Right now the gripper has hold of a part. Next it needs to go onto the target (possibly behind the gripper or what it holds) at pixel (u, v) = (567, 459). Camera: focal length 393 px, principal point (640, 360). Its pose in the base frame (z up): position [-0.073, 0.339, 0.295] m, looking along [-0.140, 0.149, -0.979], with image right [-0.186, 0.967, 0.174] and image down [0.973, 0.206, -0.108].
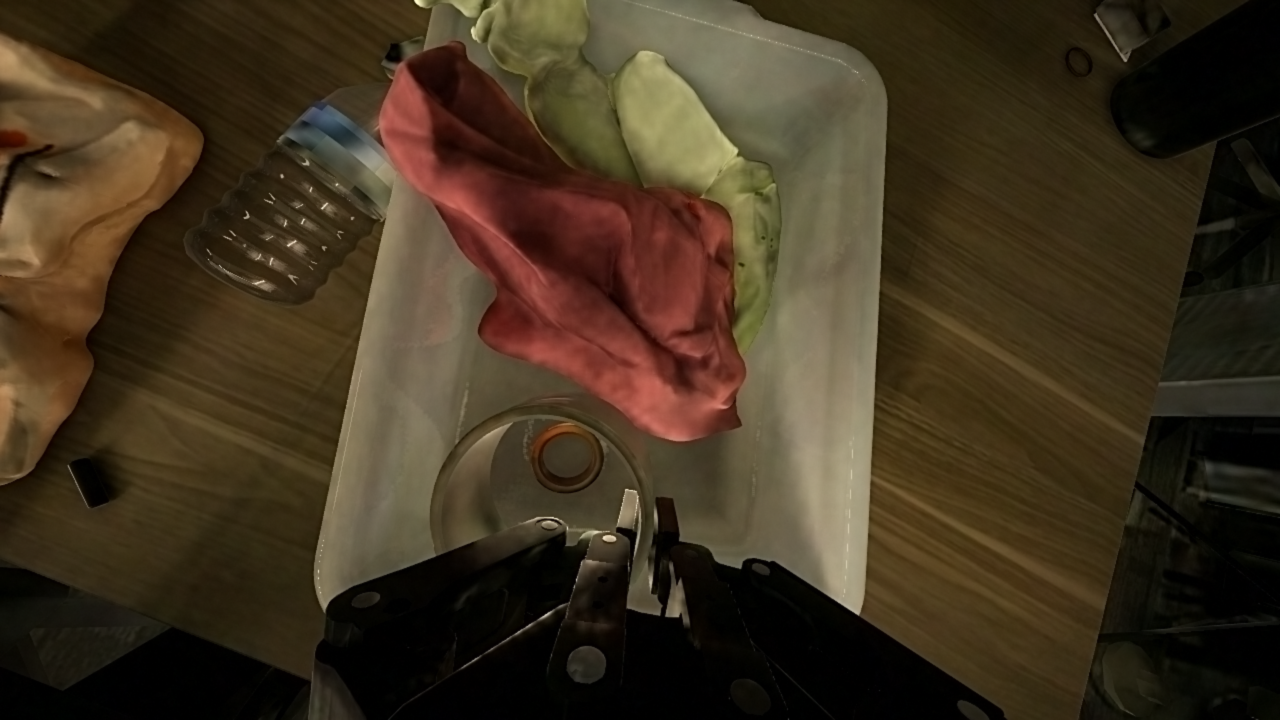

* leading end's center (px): (566, 479)
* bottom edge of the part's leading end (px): (566, 566)
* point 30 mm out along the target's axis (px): (567, 466)
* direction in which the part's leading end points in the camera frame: [0.02, -0.04, 1.00]
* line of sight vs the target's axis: 8 degrees
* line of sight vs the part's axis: 22 degrees
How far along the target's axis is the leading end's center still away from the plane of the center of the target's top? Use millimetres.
Hard to tell from nearly end-on: probably 52 to 80 mm. A side view would help.
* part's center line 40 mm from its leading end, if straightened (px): (564, 498)
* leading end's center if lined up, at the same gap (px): (566, 478)
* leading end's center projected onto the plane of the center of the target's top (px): (567, 459)
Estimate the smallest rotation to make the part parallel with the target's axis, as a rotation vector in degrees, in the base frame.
[-9, -11, 0]
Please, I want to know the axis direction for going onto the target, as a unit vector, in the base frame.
[0.00, 0.00, -1.00]
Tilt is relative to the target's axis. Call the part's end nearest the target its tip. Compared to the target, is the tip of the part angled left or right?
Right.
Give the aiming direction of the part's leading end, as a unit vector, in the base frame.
[-0.18, 0.16, -0.97]
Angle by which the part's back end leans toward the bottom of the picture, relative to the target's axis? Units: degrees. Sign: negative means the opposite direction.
9
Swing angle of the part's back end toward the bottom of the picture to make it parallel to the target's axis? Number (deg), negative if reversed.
-9
